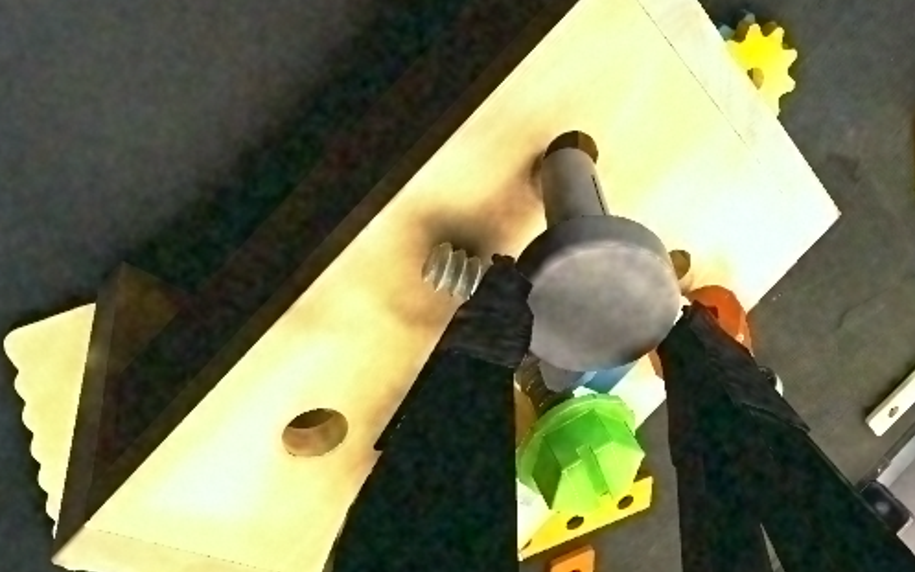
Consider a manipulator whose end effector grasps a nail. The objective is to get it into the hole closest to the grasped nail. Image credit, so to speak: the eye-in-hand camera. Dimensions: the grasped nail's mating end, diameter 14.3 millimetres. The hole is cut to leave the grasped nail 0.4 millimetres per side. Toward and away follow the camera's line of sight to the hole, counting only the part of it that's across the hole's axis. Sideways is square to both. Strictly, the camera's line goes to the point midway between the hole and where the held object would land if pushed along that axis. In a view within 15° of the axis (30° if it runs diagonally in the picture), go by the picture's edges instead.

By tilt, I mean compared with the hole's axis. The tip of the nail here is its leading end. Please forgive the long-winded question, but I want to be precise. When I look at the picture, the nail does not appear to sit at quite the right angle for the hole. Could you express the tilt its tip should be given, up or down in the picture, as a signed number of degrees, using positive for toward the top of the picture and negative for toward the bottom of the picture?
-16°
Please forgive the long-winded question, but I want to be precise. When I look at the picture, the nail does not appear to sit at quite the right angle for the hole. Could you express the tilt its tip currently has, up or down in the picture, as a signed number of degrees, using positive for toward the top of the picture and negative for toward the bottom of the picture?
+16°
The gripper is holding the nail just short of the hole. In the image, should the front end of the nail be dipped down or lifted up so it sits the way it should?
down
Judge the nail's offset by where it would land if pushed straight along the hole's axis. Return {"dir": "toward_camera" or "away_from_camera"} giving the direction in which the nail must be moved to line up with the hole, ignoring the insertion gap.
{"dir": "away_from_camera"}
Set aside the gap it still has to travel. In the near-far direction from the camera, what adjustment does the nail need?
Move it farther from the camera.
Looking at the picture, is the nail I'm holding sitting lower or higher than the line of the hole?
lower
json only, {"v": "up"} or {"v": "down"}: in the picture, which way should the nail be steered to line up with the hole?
{"v": "up"}
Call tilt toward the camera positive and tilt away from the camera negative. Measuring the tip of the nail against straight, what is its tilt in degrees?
-9°
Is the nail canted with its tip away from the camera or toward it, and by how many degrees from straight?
Tip away from the camera, 9°
